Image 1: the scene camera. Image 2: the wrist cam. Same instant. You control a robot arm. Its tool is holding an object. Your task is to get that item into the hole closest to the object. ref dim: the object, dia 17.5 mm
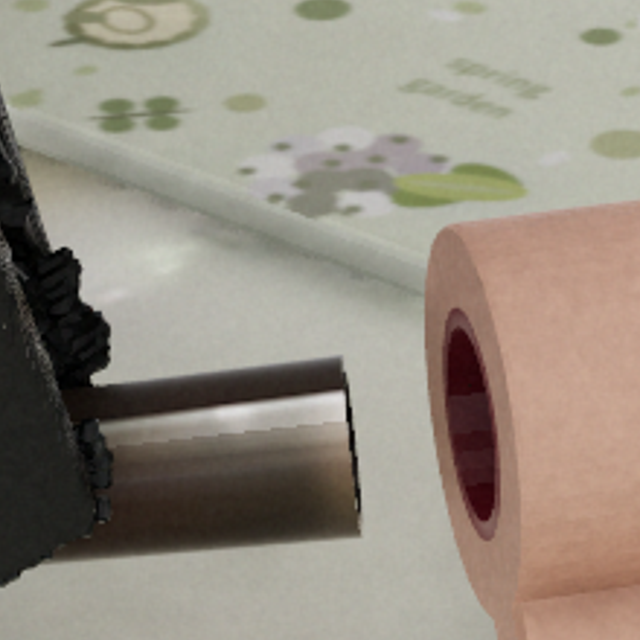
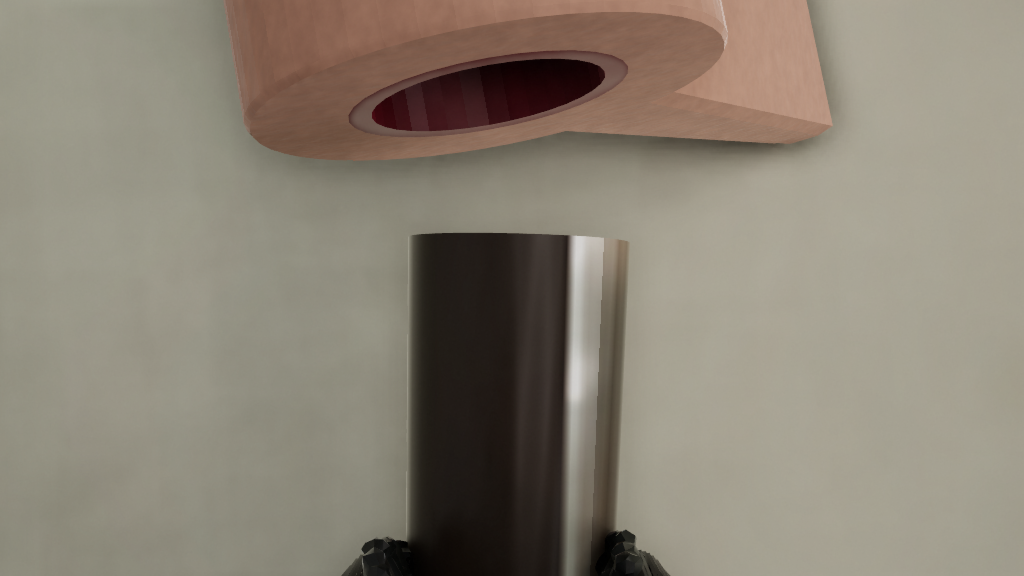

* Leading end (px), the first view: [352, 446]
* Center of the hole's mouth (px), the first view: [471, 424]
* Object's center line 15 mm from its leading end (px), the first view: [194, 463]
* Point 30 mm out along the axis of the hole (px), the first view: [160, 467]
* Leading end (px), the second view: [519, 240]
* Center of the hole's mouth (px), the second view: [488, 97]
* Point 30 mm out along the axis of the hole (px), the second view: [557, 471]
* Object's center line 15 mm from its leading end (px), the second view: [514, 429]
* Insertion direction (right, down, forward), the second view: [-0.18, -0.98, 0.09]
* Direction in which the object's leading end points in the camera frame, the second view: [0.03, -1.00, 0.02]
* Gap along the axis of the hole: 12 mm
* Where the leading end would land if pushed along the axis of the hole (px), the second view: [492, 98]
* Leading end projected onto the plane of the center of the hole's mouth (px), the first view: [472, 429]
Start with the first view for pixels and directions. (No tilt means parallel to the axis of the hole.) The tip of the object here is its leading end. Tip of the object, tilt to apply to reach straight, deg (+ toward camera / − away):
-13°
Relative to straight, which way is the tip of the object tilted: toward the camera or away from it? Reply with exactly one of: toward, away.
toward
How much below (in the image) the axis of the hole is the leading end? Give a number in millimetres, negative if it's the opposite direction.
0
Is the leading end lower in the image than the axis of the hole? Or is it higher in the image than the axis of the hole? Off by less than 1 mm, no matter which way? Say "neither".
neither
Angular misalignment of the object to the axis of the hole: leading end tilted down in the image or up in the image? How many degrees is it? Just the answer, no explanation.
2° down
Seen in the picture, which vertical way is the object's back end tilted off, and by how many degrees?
Up, 2°
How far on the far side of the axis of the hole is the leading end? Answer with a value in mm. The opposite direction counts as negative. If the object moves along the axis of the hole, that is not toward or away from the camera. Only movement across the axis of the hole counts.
0
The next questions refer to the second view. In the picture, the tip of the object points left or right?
right
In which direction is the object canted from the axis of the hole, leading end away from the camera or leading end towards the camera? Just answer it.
Towards
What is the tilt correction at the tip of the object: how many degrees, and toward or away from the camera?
4° away from the camera
